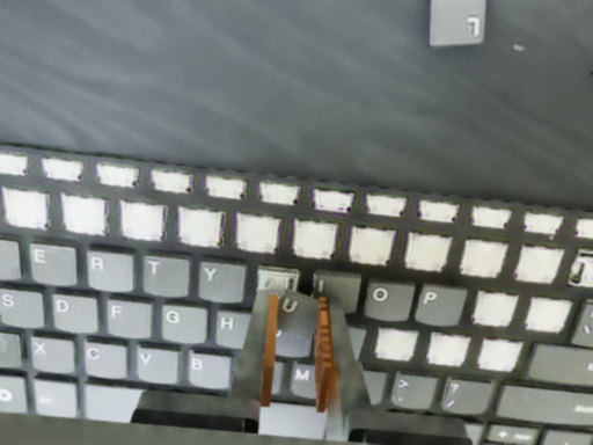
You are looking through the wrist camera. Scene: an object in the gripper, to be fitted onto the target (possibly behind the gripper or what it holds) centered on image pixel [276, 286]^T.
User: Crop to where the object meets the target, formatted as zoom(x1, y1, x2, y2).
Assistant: zoom(230, 220, 400, 390)
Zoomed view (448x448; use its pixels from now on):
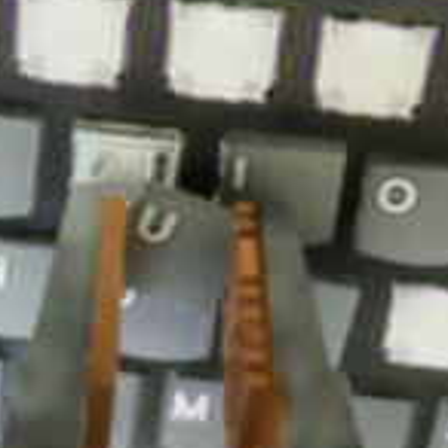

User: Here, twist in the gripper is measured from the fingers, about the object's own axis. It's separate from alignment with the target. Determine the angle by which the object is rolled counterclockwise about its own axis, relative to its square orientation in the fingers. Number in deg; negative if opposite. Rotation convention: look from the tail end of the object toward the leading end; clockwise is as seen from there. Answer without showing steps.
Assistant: -17.8

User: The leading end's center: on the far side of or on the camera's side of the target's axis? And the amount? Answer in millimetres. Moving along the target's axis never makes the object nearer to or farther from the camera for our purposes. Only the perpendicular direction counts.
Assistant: Far side, 5 mm

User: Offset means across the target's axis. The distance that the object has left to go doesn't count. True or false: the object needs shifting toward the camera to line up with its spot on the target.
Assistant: True

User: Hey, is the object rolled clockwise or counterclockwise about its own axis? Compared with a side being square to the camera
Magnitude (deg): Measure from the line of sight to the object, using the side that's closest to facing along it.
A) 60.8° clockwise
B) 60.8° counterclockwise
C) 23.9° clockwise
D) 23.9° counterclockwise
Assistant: C

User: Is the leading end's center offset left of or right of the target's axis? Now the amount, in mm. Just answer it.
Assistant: Right, 8 mm

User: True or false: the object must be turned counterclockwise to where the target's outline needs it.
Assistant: True

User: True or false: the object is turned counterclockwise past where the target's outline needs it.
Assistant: False

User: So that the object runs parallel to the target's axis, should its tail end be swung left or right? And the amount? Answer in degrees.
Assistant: Left, 0.5°

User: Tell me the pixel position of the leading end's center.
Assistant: (177, 245)

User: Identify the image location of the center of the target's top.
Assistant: (122, 174)

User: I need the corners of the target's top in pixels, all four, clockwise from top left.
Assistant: (72, 123), (181, 134), (170, 223), (64, 212)

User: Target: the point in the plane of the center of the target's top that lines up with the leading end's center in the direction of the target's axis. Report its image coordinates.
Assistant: (178, 213)
